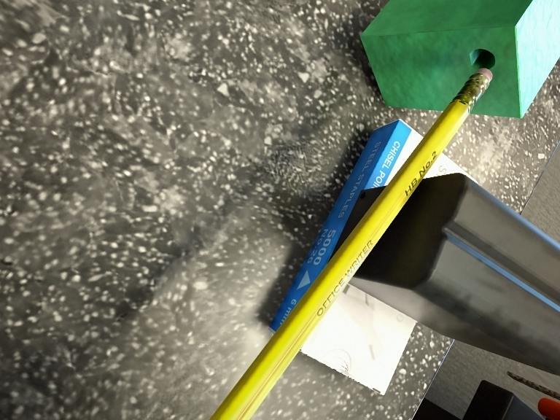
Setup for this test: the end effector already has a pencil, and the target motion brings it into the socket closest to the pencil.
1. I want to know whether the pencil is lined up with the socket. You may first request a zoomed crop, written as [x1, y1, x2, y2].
[420, 0, 560, 140]
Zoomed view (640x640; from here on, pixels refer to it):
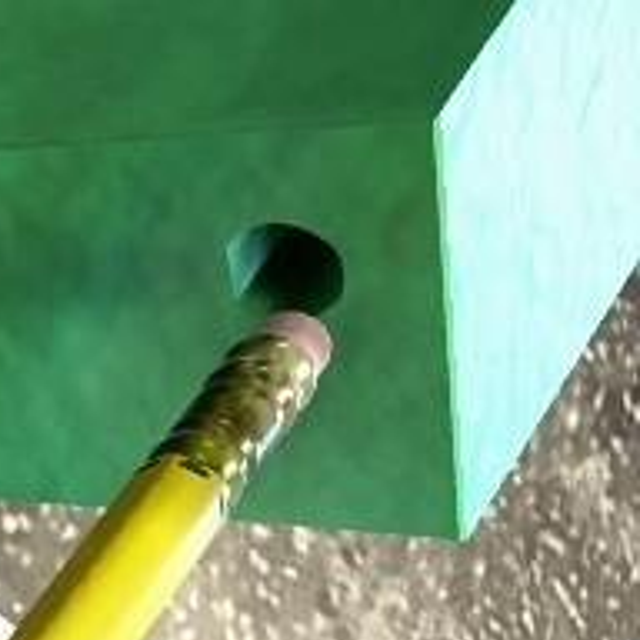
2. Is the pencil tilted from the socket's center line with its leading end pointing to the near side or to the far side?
far side
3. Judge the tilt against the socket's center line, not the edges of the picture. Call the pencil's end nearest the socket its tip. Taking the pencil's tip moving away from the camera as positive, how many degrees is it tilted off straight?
5°
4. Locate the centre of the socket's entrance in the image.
x=280, y=274
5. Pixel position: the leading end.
x=294, y=340
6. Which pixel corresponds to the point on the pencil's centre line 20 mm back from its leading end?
x=179, y=495
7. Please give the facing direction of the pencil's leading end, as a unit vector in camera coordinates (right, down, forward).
[0.62, -0.71, 0.33]
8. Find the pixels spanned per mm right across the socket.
12.6
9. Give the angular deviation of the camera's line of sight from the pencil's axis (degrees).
39
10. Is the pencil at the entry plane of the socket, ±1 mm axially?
no
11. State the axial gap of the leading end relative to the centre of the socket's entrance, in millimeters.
5.2
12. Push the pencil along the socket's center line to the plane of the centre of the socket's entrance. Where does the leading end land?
x=323, y=298
